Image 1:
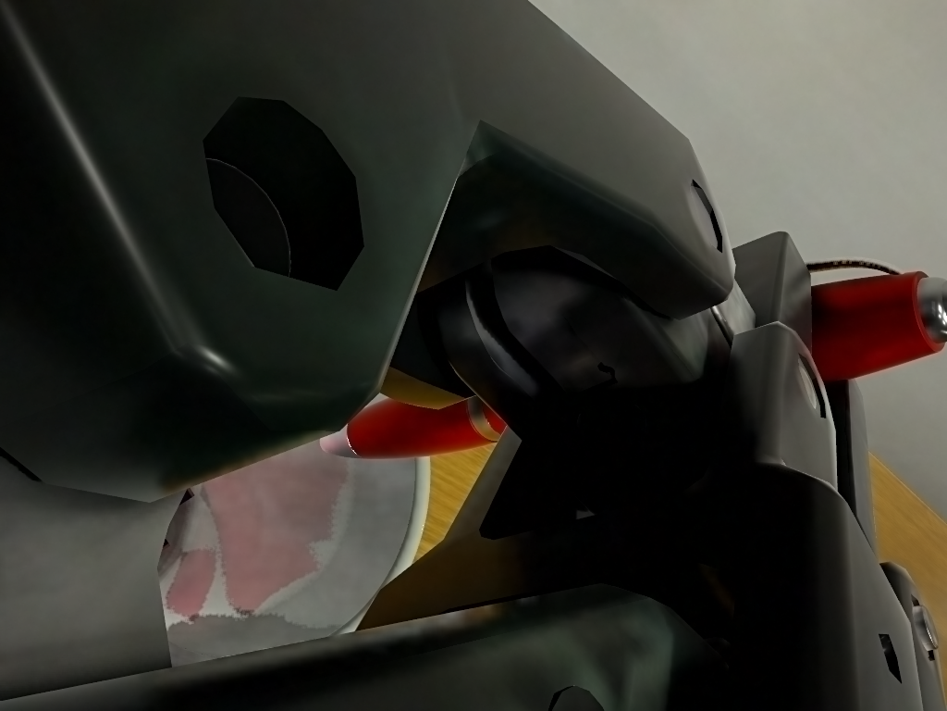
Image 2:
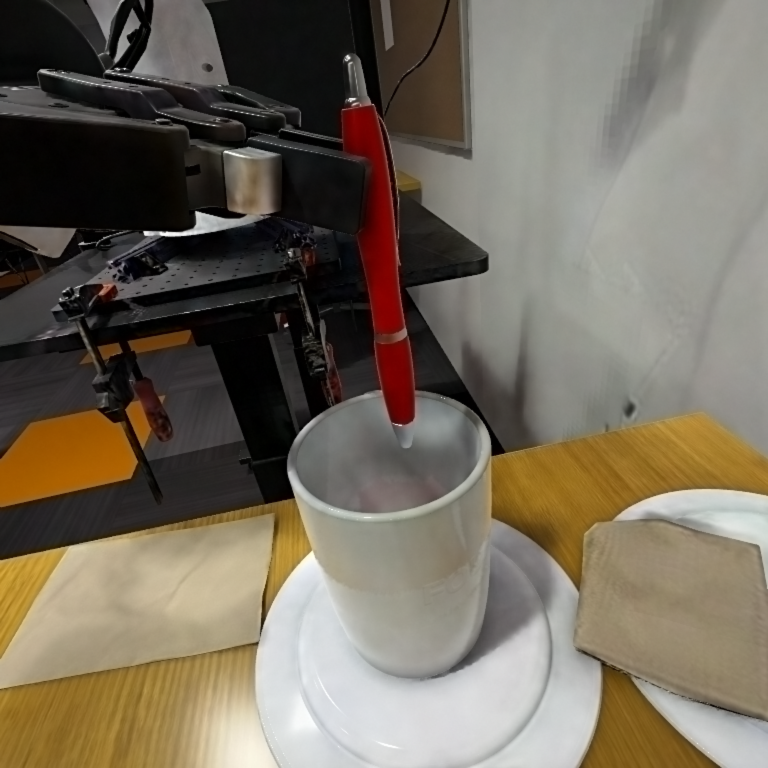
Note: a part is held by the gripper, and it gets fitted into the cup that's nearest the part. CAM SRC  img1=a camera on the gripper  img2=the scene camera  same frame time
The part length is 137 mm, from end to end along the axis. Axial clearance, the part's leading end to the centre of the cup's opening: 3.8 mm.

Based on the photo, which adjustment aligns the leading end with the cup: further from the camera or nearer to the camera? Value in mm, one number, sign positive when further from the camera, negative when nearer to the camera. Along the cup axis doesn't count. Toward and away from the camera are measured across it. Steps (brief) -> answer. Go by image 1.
Image 1: leading end at [327, 442], cup at [270, 454]
Image 2: leading end at [406, 445], cup at [387, 442]
Let g be the gap along the axis, d the offset away from image 1's camera, and s the offset downward in image 1
s ≈ 0.4 mm
In image 1 it looks 12.3 mm out along the axis: 0.51 g + 0.86 d = 12.3
In image 2 it looks -2.5 mm out along the axis: 0.8 g - 0.45 d - 0.4 s = -2.5
Solving: g = 3.8 mm, d = 12.0 mm
=> -12.0
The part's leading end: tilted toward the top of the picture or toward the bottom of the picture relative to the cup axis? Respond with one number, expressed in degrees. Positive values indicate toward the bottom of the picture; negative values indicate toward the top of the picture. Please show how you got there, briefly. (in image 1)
Leading end at [327, 442]
50 mm back along its center line: [486, 407]
If it were straight, that would be at [485, 403]
The difference has a component of 4.3 px toward the bottom of the picture
At about 5.69 px/mm, that's 4.3 / 5.69 = 0.8 mm
Its tail end leans asin(0.8 / 50) = 1° that way, so its leading end points toward the top of the picture
=> -1
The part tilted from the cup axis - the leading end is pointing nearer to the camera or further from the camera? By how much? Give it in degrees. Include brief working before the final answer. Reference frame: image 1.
Leading end at [327, 442]
50 mm back along its center line: [486, 407]
If it were straight, that would be at [485, 403]
The difference has a component of 0.6 px further from the camera
At about 4.01 px/mm, that's 0.6 / 4.01 = 0.1 mm
Its tail end leans asin(0.1 / 50) = 0° that way
=> 0 degrees
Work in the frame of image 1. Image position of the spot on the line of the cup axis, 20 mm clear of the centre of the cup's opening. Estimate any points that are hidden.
[322, 441]
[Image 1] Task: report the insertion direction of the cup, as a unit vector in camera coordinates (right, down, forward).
[-0.68, 0.21, 0.71]
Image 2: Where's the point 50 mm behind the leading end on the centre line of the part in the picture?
[391, 339]
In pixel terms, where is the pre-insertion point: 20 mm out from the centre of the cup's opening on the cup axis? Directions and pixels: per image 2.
[381, 404]
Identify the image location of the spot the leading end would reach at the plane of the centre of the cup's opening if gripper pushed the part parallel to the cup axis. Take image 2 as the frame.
[407, 452]
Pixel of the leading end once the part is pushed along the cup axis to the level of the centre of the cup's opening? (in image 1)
[317, 445]
